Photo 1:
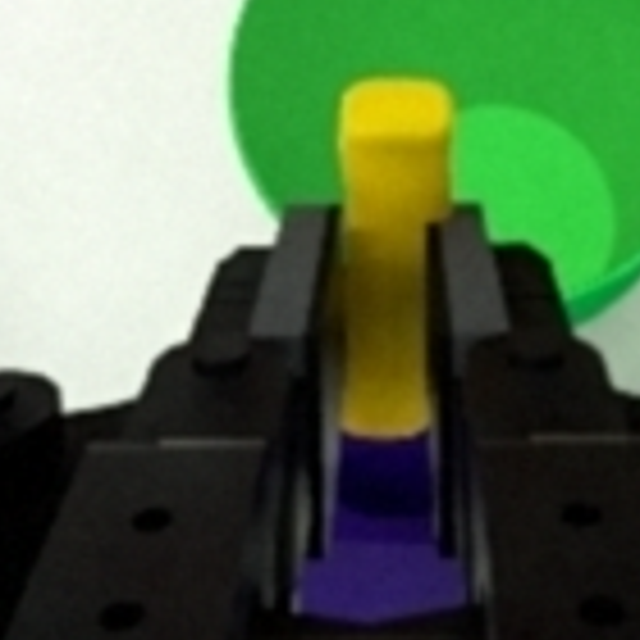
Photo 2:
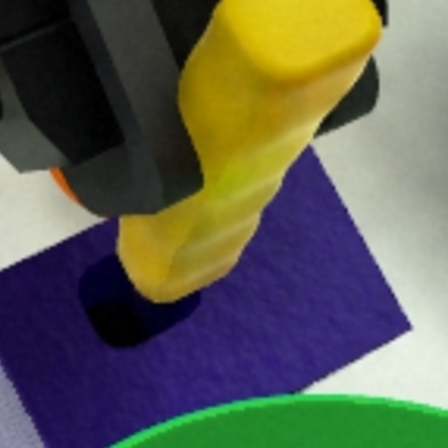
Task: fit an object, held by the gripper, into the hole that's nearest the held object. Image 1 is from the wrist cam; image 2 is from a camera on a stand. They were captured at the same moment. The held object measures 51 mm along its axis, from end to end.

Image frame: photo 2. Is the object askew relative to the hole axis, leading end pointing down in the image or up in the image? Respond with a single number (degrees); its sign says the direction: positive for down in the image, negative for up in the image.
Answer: 5

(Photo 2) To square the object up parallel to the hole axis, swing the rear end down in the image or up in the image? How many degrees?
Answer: 5 degrees down

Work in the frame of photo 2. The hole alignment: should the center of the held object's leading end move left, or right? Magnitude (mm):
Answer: 1.3 mm left

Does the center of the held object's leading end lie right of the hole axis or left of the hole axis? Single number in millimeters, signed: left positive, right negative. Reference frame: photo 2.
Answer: -1.3
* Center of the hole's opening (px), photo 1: [389, 482]
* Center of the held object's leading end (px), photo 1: [383, 409]
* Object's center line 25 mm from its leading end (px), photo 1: [389, 274]
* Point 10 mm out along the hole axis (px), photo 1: [393, 429]
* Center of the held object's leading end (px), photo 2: [174, 256]
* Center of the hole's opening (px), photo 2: [139, 291]
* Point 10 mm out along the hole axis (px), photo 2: [156, 269]
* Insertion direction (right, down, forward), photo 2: [-0.25, 0.19, 0.95]
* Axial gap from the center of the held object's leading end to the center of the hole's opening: 13.3 mm
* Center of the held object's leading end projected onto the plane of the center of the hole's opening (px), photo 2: [151, 286]
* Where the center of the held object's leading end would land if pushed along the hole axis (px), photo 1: [378, 481]

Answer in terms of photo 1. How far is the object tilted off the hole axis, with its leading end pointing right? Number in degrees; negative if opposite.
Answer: 1

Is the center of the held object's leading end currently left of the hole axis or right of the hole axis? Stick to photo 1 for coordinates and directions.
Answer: Left

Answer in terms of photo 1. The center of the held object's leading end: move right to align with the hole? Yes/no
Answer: Yes
